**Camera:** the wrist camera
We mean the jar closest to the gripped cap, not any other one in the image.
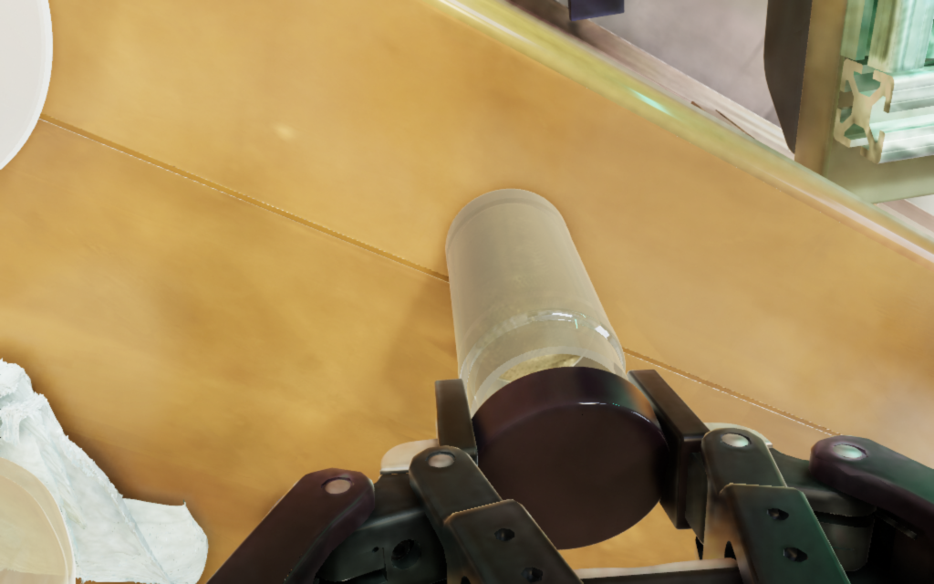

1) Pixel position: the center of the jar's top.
[552, 412]
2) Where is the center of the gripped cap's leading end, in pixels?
[559, 443]
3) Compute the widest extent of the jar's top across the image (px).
166
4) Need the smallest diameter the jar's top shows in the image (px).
122
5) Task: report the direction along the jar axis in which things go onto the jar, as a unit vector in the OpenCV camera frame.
[-0.08, -0.52, 0.85]
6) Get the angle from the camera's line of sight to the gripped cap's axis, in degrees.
45
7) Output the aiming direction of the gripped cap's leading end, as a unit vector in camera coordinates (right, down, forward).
[-0.08, -0.52, 0.85]
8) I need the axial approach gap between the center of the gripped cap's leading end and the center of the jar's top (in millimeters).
7.3
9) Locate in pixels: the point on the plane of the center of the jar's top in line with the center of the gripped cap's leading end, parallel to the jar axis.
[553, 421]
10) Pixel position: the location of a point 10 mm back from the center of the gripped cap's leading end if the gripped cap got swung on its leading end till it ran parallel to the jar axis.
[568, 476]
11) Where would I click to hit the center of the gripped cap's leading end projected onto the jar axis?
[558, 434]
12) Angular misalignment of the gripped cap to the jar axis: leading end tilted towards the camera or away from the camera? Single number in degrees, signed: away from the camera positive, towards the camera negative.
0
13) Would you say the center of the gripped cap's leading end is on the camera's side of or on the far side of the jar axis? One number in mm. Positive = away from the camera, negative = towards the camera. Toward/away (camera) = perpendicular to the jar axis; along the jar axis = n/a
2.7
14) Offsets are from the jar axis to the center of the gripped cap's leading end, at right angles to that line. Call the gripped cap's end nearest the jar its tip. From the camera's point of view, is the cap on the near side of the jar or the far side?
The far side.
